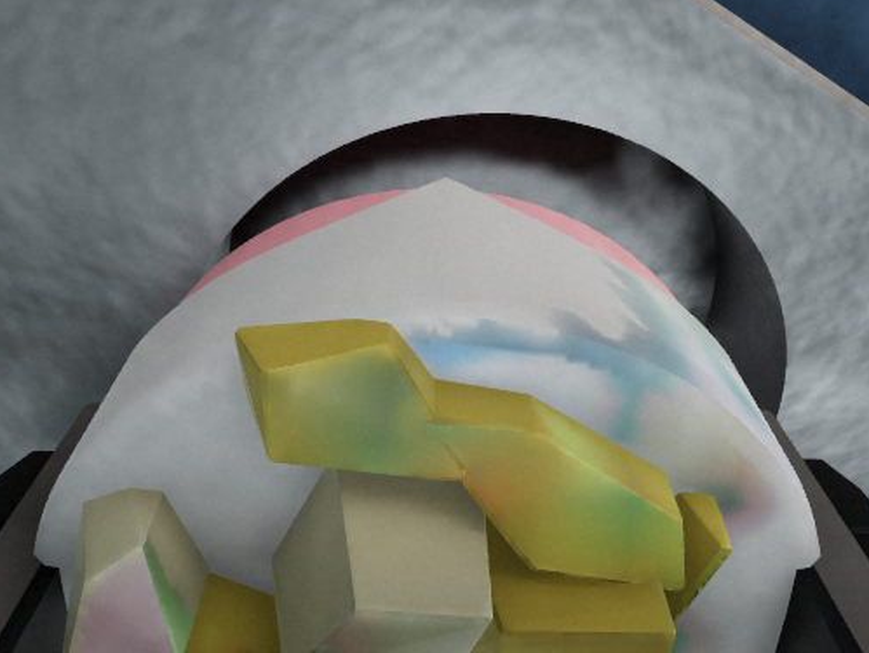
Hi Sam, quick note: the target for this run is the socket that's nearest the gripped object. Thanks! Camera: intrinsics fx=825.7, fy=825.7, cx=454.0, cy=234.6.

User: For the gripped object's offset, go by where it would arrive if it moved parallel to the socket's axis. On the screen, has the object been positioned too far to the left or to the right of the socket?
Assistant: It has been positioned too far to the left.
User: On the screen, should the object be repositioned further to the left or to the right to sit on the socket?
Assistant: It should be repositioned further to the right.
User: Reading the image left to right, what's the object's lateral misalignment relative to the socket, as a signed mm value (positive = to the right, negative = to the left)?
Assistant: -6.6 mm
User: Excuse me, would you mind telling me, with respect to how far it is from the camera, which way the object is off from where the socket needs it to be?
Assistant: Too far from the camera
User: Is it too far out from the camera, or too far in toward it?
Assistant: Too far out from the camera, 4.9 mm.
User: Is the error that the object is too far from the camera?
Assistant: Yes
